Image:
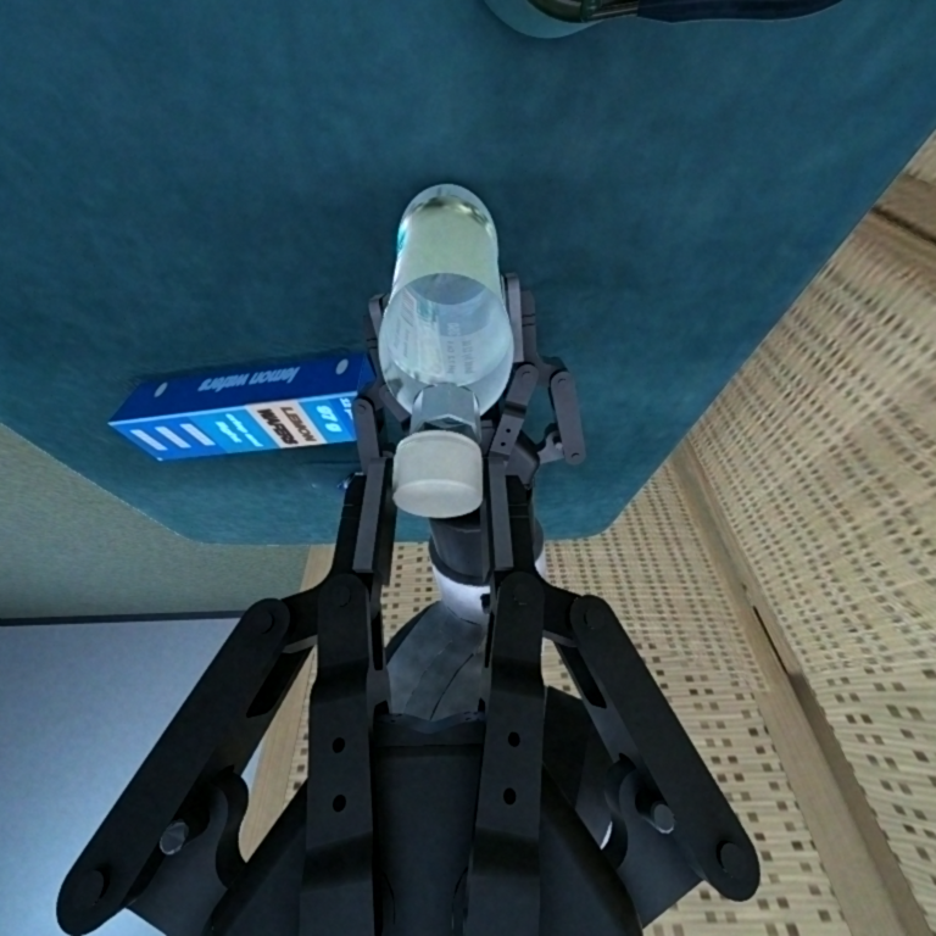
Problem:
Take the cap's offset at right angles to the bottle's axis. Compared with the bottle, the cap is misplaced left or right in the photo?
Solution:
Left

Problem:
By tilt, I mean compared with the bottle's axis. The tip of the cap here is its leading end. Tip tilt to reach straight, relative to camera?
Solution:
7° away from the camera.

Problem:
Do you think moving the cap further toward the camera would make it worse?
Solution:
No
